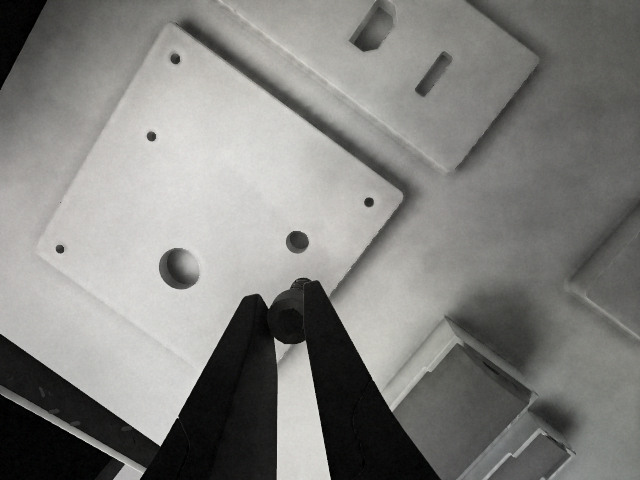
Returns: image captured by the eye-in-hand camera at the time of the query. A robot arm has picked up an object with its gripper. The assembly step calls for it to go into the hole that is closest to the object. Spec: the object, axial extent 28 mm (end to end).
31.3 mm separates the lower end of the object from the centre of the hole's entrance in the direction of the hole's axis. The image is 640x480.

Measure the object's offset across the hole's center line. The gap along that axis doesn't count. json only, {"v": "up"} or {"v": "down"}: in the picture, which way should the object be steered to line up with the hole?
{"v": "up"}
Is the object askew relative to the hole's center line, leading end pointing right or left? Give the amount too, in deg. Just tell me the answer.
0 degrees
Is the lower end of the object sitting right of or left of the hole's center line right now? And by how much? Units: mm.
6.2 mm right
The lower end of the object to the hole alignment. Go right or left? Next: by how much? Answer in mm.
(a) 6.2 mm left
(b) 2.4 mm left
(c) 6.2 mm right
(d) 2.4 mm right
a
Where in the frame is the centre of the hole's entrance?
(297, 242)
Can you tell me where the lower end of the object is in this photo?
(303, 289)
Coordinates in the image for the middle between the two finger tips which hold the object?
(283, 300)
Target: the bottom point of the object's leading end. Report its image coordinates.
(303, 301)
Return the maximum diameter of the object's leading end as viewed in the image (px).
25
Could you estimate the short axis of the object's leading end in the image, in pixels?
24
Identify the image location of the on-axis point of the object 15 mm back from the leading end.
(297, 304)
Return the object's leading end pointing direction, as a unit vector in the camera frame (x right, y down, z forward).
[0.08, -0.18, 0.98]
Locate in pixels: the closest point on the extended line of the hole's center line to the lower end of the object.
(284, 258)
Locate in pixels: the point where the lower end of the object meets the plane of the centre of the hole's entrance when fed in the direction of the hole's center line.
(313, 267)
